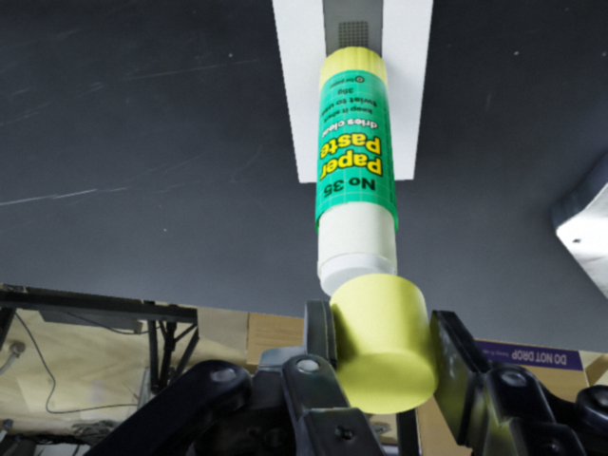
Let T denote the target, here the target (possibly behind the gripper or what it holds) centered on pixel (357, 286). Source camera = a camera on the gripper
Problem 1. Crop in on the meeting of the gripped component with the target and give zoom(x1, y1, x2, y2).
zoom(270, 216, 510, 456)
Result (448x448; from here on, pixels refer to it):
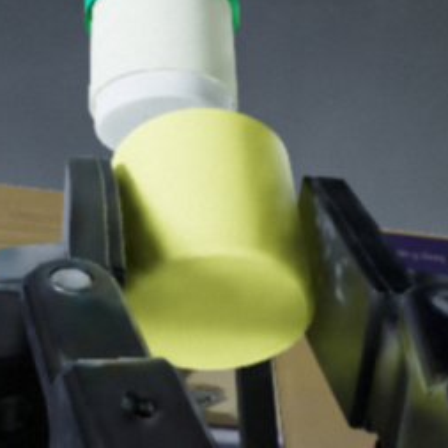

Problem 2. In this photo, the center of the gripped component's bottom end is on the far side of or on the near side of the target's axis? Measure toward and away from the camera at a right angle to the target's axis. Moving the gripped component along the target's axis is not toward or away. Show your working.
Leading end at (199, 171), target at (163, 131)
Gap along the axis ≈ 10.1 mm
Pushed straight on, it lands at (196, 120)
Its miss has a component of 10.5 px to the near side
Scale that way ≈ 2.81 px/mm
Offset = 10.5 / 2.81 = 3.7 mm
Final answer: near side

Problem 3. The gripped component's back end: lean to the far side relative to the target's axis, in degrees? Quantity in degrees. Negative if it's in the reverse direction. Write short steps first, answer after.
If it were straight, the gripped component would be seen about 63° from end-on
It's seen about 47° from end-on
Its back end leans 63 - 47 = 16° to the near side, so its leading end points to the far side
Final answer: -16

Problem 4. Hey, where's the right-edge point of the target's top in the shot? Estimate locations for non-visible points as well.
(234, 130)

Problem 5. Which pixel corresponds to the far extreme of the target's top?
(165, 164)

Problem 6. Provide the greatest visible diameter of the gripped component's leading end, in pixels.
179

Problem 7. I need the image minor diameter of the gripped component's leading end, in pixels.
122

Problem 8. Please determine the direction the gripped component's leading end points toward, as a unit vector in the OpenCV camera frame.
[0.03, -0.62, 0.78]
